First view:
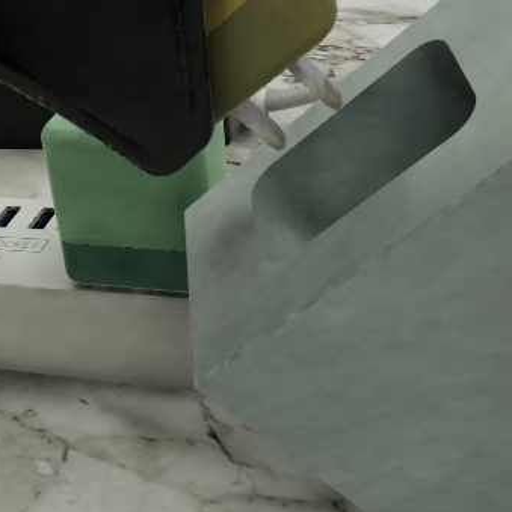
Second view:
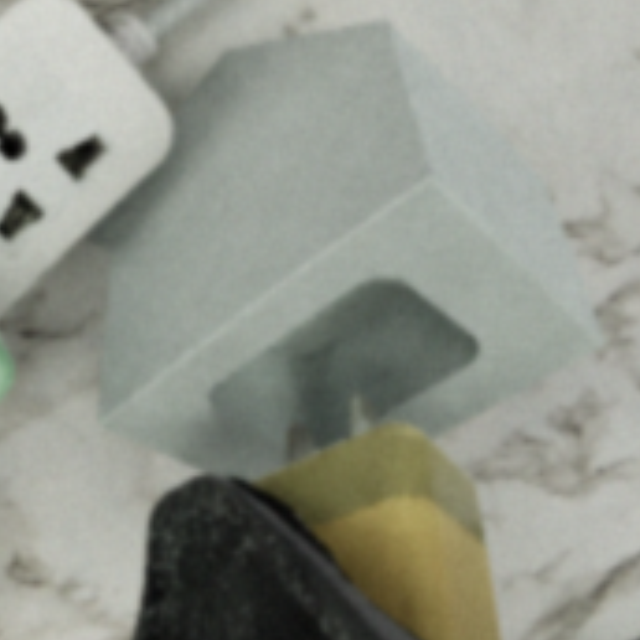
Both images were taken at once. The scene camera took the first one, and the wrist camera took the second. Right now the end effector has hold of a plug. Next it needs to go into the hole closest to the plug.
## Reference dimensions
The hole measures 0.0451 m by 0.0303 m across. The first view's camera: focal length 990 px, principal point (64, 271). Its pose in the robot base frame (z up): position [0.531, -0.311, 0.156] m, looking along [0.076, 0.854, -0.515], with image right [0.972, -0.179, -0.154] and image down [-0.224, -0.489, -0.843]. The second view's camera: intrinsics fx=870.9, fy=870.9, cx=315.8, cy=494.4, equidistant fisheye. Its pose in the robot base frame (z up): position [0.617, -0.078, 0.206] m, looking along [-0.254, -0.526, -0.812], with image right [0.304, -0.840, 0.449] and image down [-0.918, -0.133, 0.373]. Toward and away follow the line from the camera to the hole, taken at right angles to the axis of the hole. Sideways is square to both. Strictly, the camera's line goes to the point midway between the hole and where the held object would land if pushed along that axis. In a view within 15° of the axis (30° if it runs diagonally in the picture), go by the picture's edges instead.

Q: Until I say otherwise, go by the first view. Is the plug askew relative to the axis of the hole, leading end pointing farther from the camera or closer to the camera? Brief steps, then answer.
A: Leading end at (310, 123)
20 mm back along its center line: (232, 52)
If it were straight, that would be at (233, 52)
The difference has a component of 1.2 px farther from the camera
At about 2.12 px/mm, that's 1.2 / 2.12 = 0.6 mm
Its tail end leans asin(0.6 / 20) = 2° that way, so its leading end points closer to the camera
Answer: Closer

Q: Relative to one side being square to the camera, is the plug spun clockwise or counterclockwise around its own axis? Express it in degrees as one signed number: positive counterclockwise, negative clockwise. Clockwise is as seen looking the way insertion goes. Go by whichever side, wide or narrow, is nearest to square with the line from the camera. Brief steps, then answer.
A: Across its leading end, its midline runs from (280, 146) to (342, 100)
Square to the camera, that would run from (282, 153) to (339, 93)
So it's rolled about 24° clockwise
Answer: -24

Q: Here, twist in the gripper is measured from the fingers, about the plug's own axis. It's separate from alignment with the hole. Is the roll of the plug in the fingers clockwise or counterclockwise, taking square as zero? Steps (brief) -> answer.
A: Across its leading end, its midline runs from (280, 146) to (342, 100)
Square in the fingers, that would run from (280, 148) to (342, 97)
So it's rolled about 8° clockwise
Answer: Clockwise

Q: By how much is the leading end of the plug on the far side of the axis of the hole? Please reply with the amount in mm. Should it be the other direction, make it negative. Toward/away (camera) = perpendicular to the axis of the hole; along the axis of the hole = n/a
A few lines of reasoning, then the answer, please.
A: The first view: leading end at (310, 123), hole at (351, 151)
The second view: leading end at (329, 412), hole at (341, 375)
Let g be the gap along the axis, d the offset away from the first view's camera, and s the offset downward in the first view
s ≈ 1.2 mm
In the first view it looks 8.6 mm out along the axis: 0.87 g + 0.5 d = 8.6
In the second view it looks 6.0 mm out along the axis: 0.78 g - 0.38 d + 0.49 s = 6.0
Solving: g = 8.3 mm, d = 2.8 mm
Answer: 2.8

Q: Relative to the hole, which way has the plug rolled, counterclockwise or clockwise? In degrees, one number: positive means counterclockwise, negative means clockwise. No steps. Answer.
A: -8
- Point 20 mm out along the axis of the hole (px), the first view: (275, 82)
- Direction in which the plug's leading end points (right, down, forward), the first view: [0.76, 0.56, 0.34]
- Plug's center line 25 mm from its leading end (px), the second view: (339, 540)
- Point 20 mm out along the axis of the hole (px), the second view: (353, 469)
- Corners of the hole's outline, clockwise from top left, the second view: (193, 400), (384, 266), (492, 351), (308, 458)
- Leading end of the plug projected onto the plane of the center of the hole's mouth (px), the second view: (325, 374)
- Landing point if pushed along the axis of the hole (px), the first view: (341, 151)
